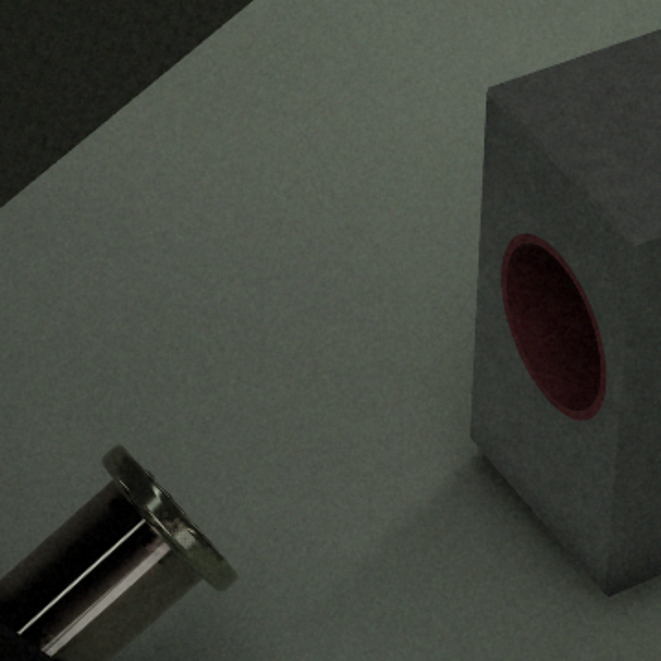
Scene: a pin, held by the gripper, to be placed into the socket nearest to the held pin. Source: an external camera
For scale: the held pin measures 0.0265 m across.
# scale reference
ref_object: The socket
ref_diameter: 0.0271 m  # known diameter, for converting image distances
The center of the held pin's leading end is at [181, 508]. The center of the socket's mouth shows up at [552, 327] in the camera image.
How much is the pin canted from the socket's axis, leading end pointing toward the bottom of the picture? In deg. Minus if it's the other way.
-21
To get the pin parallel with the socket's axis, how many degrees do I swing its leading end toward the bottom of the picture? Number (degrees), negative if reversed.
21
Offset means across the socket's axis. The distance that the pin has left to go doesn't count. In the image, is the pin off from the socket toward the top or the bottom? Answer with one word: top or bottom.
bottom
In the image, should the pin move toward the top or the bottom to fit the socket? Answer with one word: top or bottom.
top
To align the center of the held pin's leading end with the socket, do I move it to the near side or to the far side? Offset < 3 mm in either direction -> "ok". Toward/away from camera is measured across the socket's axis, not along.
ok
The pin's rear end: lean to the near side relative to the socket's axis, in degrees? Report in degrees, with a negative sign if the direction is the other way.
-20
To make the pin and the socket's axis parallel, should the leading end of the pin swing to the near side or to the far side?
far side
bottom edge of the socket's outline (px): [584, 410]
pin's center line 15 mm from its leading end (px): [103, 578]
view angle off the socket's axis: 65°
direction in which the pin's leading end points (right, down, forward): [0.74, -0.66, 0.11]
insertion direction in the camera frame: [0.84, -0.31, 0.43]
